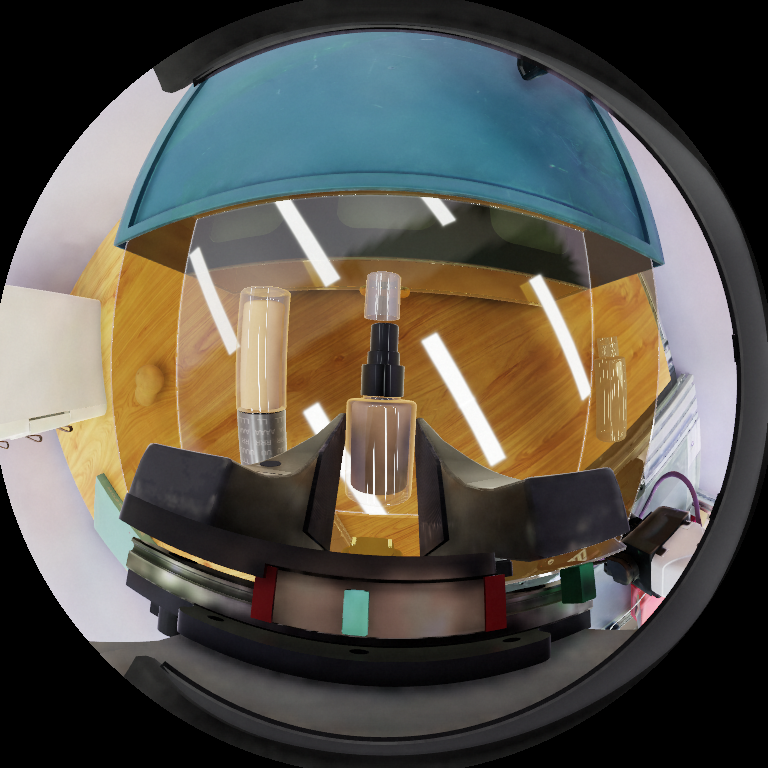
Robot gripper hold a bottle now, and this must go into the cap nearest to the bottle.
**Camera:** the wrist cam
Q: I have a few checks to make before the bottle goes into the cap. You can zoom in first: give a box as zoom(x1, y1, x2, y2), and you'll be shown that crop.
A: zoom(320, 300, 450, 430)
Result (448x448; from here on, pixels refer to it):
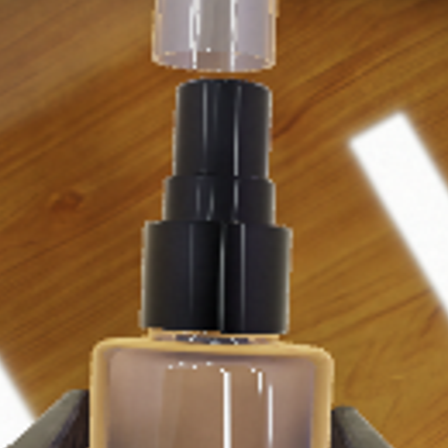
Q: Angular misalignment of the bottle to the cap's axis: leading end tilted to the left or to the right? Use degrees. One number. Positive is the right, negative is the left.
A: 0
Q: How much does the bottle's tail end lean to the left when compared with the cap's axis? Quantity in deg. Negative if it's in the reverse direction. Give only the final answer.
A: 0
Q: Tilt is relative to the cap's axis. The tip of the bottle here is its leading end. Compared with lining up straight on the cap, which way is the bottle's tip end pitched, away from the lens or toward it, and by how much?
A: Away from the lens, 4°
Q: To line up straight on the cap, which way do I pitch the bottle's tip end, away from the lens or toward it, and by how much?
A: Toward the lens, 4°
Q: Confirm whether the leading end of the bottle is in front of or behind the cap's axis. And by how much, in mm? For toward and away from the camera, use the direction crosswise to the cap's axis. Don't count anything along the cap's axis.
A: Can't tell exactly from this view: probably between 4.0 mm in front and 10.0 mm behind. A closer look or another angle would help.
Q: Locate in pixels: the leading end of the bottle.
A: (223, 87)
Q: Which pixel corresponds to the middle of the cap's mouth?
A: (213, 61)
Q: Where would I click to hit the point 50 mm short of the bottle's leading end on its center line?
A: (210, 411)
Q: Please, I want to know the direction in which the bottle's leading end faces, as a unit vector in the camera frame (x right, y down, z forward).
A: [0.04, -1.00, 0.00]
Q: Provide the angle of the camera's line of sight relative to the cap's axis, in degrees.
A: 80°
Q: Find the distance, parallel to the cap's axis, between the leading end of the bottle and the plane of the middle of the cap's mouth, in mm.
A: 4.4 mm
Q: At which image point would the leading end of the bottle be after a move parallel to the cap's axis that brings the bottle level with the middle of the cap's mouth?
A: (225, 59)
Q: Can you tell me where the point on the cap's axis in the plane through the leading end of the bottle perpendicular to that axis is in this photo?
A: (212, 89)
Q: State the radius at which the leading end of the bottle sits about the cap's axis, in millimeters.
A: 3.0 mm
